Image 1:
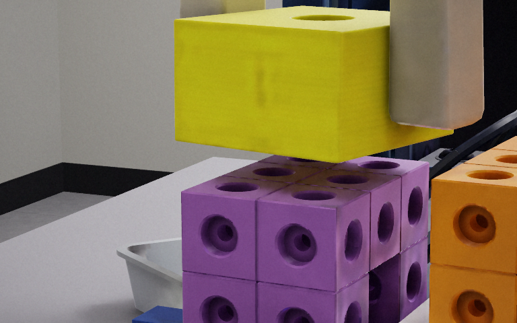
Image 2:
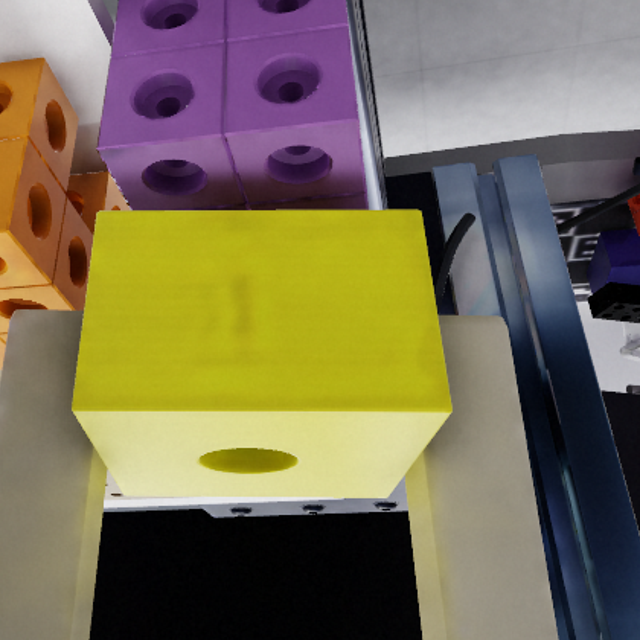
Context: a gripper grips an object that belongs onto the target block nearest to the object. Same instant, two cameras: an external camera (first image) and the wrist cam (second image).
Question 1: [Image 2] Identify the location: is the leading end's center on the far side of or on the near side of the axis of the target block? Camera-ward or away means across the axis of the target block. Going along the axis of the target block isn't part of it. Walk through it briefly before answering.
Image 2: leading end at x=256, y=284, target block at x=256, y=232
Image 1: leading end at x=316, y=137, target block at x=310, y=175
Let g be the gap along the axis, d the offset away from image 2's camera, and s the offset to the right in image 2
s ≈ -0.1 mm
In image 2 it looks 9.2 mm out along the axis: 0.86 g + 0.5 d = 9.2
In image 1 it looks 1.5 mm across the axis (right is positive): 0.57 d - 0.82 s = 1.5
Solving: g = 9.3 mm, d = 2.5 mm
Answer: Far side
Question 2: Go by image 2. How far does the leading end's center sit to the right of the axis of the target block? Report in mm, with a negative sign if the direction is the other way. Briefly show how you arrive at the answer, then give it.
Leading end at x=256, y=284, target block at x=256, y=232
Gap along the axis ≈ 9.3 mm
Pushed straight on, it lands at x=256, y=239
Its miss has a component of 0.7 px left
Scale that way ≈ 5.45 px/mm
Offset = 0.7 / 5.45 = 0.1 mm
Answer: -0.1
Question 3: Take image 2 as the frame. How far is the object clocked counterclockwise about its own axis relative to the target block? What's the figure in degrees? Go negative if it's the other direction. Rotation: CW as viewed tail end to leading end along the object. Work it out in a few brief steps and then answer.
Across its leading end, its midline runs from x=119, y=284 to x=394, y=285
Matched to the target block, that would run from x=124, y=295 to x=396, y=273
So it's rolled about 11° clockwise
Answer: -11
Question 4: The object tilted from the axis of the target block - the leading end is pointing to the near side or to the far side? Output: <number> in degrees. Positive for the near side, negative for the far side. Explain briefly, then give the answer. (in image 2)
If it were straight, the object would be seen about 64° from end-on
It's seen about 64° from end-on
Its tail end leans 64 - 64 = 0°
Answer: 0
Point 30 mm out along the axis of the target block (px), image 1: x=310, y=56
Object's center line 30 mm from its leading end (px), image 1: x=317, y=17
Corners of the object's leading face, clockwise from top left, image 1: x=173, y=141, x=299, y=115, x=455, y=133, x=337, y=164
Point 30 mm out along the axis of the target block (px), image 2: x=258, y=396
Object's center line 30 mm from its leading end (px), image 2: x=258, y=461
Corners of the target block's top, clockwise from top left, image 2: x=93, y=149, x=360, y=118, x=379, y=295, x=187, y=309
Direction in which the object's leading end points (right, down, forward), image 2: [0.01, -0.82, 0.58]
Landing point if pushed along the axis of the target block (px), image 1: x=316, y=173
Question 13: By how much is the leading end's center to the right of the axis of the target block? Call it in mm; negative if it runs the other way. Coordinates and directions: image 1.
1.4
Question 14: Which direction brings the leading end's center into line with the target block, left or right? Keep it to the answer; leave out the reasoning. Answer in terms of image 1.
Left
